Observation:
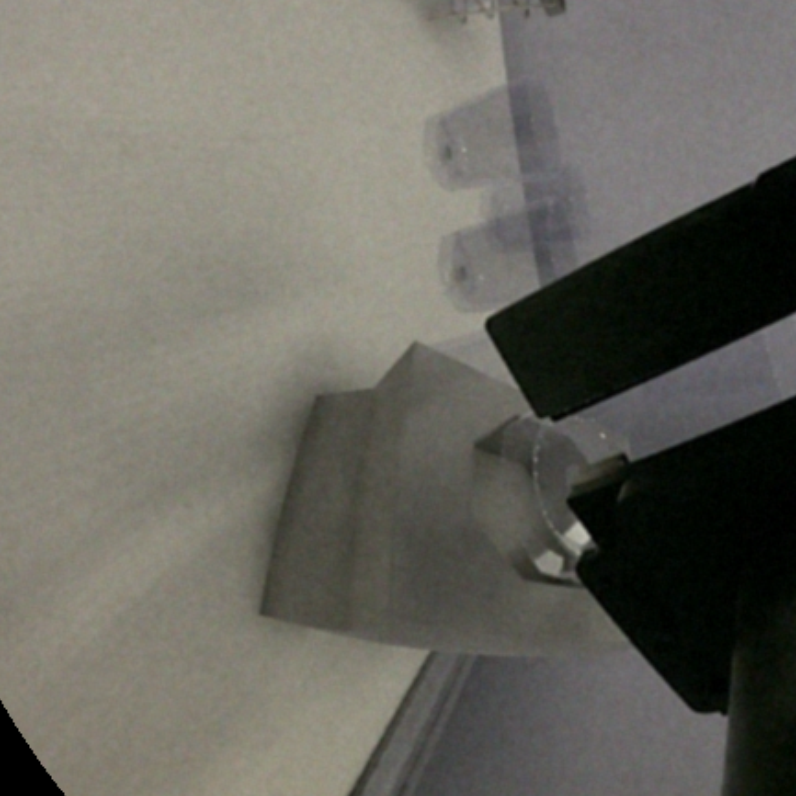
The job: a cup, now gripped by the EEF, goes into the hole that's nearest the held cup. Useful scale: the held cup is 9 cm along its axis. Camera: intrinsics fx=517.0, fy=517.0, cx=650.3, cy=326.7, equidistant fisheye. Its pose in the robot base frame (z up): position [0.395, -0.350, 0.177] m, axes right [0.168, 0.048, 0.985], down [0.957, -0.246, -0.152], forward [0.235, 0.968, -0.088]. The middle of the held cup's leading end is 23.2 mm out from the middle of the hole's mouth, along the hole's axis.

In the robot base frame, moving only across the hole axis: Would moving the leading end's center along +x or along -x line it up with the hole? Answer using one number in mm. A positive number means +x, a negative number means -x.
+3
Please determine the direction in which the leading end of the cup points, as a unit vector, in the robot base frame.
[0.31, 0.23, -0.92]
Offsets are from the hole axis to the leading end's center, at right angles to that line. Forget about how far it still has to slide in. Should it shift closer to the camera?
No
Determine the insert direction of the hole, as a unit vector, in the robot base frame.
[0.48, 0.22, -0.85]
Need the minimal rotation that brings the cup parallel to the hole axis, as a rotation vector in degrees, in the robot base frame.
[1, -11, -2]
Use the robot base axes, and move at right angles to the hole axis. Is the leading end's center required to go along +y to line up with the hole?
Yes
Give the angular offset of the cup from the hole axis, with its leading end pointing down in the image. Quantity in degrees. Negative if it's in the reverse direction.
-10
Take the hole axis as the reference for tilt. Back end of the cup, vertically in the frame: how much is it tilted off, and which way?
10°, down
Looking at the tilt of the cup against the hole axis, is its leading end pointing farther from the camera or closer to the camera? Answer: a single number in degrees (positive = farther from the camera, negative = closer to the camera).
-4
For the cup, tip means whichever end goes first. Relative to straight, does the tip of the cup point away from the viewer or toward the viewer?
toward
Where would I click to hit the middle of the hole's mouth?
[547, 499]
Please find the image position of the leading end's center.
[565, 493]
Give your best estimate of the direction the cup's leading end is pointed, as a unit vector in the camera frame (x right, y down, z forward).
[-0.84, 0.38, 0.37]
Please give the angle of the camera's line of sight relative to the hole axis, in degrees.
46°
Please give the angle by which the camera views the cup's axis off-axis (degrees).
53°
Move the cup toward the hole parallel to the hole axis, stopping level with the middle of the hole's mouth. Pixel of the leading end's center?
[525, 514]
